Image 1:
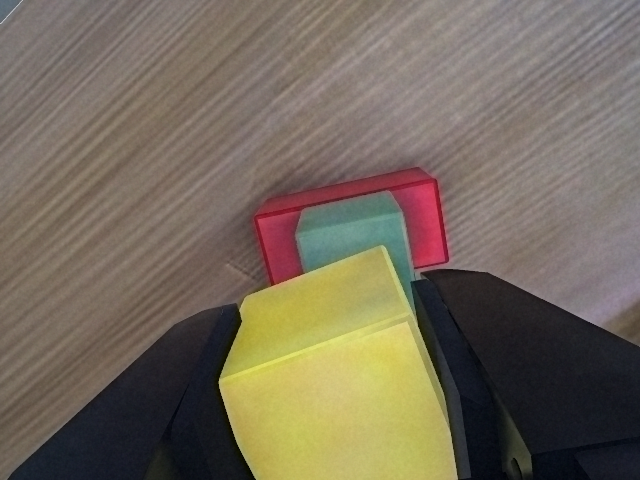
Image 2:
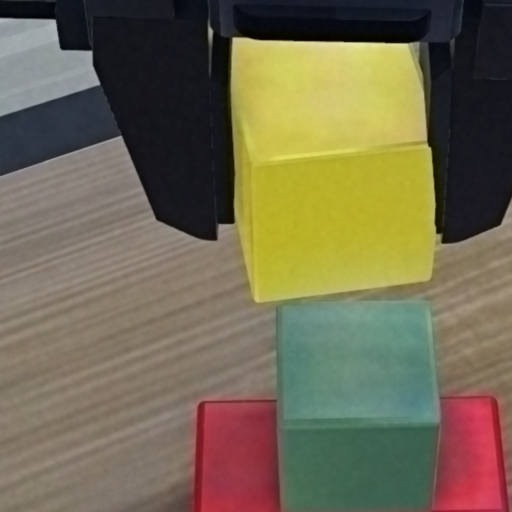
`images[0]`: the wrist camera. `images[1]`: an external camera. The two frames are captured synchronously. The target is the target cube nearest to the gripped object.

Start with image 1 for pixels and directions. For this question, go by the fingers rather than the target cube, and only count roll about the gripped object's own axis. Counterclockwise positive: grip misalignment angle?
+10°
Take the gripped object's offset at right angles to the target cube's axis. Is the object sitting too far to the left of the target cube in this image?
Yes
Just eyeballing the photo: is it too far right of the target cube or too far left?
It's too far left.
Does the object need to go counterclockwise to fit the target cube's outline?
No
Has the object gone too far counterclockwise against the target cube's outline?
Yes
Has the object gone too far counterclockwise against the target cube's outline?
Yes
